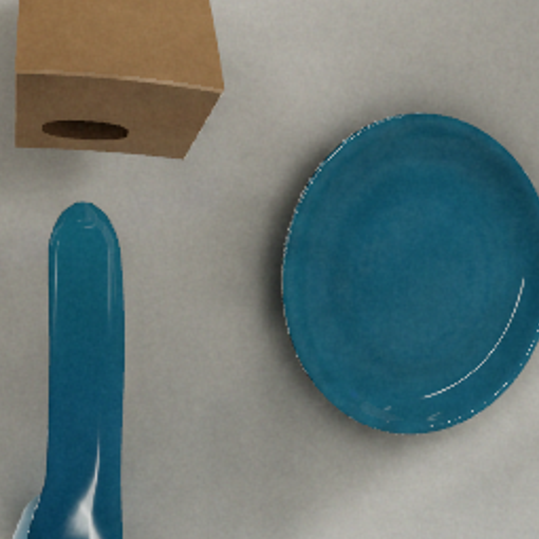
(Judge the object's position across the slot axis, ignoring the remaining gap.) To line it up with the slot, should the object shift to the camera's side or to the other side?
the camera's side

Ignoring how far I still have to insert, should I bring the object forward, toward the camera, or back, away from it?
I should bring it forward.

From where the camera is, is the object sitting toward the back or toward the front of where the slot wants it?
back

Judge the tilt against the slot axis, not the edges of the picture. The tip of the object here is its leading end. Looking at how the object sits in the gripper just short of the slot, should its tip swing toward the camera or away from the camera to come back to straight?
Its tip should swing 5.4° away from the camera.

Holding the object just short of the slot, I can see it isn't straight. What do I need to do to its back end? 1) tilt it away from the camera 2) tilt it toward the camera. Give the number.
2

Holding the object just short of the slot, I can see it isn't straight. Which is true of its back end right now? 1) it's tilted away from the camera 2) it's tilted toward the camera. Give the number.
1
